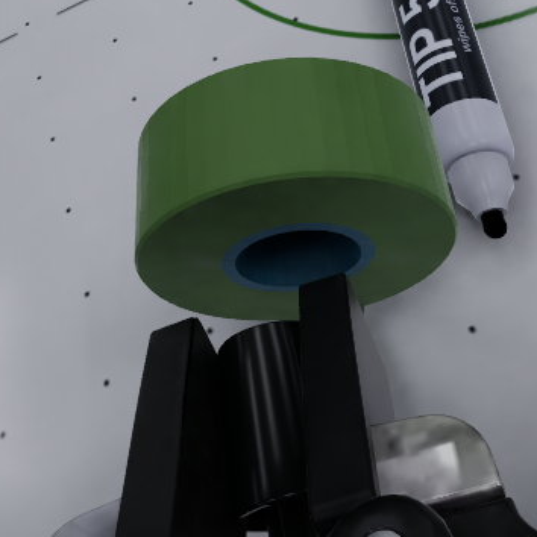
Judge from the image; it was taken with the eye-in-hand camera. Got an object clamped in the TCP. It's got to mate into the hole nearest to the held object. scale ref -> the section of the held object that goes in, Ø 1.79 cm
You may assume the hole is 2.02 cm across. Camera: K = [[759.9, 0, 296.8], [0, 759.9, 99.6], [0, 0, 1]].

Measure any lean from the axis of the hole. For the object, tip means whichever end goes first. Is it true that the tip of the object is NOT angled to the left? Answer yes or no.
no
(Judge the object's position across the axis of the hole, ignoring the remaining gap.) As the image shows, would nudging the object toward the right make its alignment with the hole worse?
No
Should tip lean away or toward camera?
toward
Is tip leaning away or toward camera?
away
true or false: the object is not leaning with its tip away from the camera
false
